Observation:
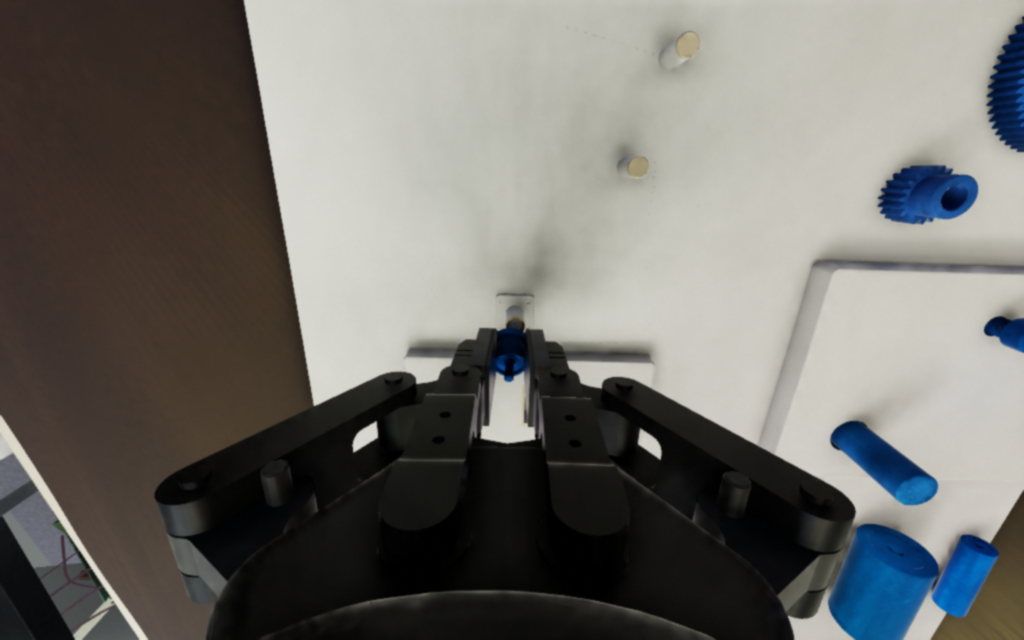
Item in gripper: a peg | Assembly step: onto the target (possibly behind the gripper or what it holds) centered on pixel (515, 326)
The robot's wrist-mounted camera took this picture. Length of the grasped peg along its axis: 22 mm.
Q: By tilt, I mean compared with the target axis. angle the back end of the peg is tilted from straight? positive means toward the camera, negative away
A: -20°
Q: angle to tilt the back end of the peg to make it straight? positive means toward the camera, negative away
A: +20°
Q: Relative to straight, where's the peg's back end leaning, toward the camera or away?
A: It's leaning away from the camera.
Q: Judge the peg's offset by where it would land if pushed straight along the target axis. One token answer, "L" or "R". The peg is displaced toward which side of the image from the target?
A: L
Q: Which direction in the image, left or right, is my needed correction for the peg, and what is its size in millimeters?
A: Right, 1.8 mm
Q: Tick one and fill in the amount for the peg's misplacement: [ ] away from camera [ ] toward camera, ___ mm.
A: Away from camera, 4.4 mm
